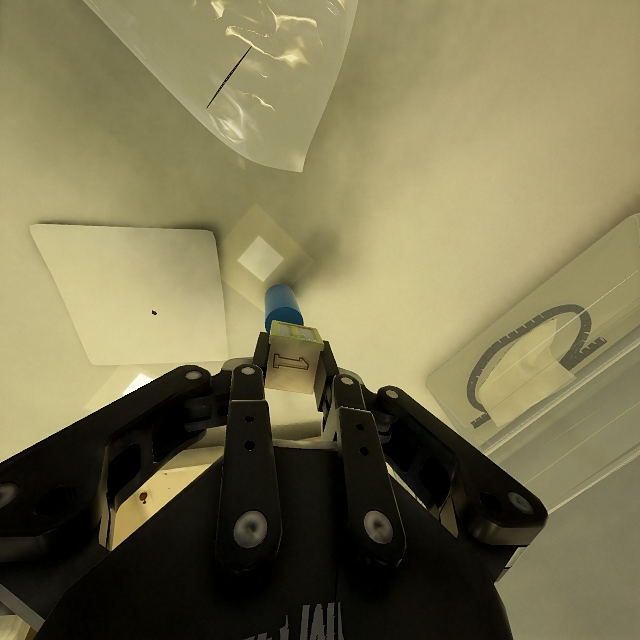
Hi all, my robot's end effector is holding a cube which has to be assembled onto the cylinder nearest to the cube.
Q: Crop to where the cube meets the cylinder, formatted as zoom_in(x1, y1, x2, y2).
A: zoom_in(240, 280, 360, 400)
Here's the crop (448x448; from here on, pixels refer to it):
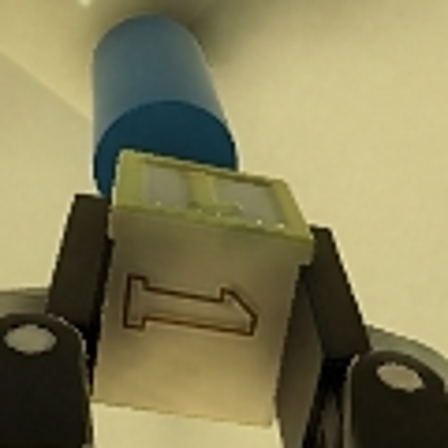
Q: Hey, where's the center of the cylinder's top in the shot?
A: [166, 168]
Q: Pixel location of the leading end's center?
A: [189, 247]
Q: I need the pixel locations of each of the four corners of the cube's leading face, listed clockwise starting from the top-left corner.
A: [120, 147], [289, 177], [253, 339], [89, 316]
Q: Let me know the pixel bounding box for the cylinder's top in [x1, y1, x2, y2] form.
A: [94, 102, 237, 231]
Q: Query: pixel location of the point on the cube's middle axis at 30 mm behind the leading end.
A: [197, 318]
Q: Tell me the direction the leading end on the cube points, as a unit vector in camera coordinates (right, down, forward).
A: [-0.15, -0.24, 0.96]
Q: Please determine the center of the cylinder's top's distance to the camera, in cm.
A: 18.7 cm
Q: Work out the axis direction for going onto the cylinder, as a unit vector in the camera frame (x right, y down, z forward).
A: [-0.20, -0.41, 0.89]
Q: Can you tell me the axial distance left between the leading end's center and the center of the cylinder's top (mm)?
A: 27.9 mm
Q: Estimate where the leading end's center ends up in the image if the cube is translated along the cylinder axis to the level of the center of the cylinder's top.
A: [175, 176]
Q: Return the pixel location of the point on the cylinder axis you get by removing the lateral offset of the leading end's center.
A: [179, 238]
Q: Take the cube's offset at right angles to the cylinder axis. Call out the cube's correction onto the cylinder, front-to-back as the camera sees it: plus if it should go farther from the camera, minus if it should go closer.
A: -2.2 mm
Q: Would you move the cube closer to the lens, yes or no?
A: Yes
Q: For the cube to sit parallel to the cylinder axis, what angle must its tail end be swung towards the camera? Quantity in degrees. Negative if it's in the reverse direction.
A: -11
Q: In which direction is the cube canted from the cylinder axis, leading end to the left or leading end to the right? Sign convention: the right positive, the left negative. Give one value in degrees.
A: 2
